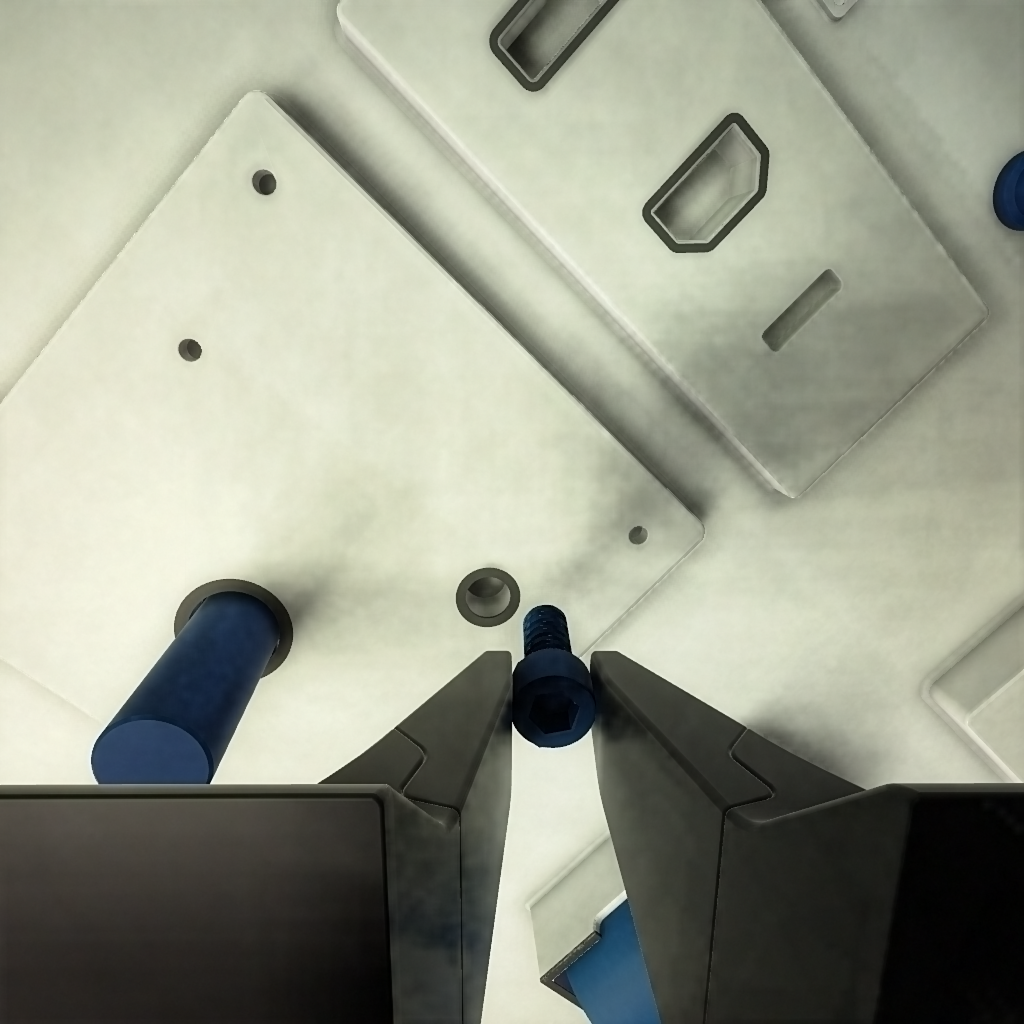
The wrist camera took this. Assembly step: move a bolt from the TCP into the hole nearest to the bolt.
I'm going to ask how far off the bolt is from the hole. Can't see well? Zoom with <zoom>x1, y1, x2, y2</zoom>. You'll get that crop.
<zoom>390, 540, 630, 780</zoom>
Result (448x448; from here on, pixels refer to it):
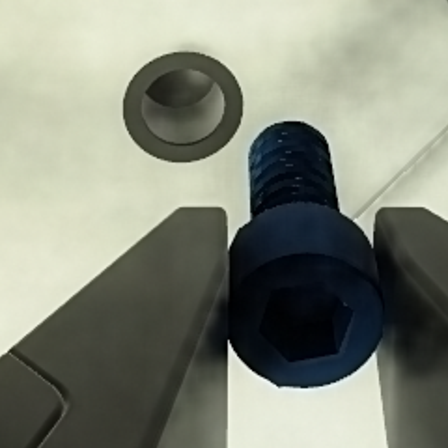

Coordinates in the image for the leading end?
(289, 154)

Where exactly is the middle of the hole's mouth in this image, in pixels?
(183, 108)

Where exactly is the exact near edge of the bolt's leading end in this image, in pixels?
(281, 118)

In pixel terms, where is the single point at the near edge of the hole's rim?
(173, 70)

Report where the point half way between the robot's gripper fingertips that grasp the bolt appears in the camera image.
(296, 269)

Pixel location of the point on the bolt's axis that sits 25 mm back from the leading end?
(303, 298)

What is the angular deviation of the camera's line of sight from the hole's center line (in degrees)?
24°

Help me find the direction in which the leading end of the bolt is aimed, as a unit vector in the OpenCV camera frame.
[0.00, -0.31, 0.95]

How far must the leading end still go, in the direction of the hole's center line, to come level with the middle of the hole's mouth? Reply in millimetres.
10 mm

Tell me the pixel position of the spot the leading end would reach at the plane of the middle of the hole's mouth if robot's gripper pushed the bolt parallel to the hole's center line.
(275, 112)

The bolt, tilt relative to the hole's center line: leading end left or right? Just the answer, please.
Right

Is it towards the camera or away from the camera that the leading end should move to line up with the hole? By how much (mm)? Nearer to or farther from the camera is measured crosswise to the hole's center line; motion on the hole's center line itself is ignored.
Towards, 3 mm

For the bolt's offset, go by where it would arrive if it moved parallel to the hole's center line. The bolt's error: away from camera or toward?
Away from the camera.

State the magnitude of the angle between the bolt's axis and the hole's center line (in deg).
6°
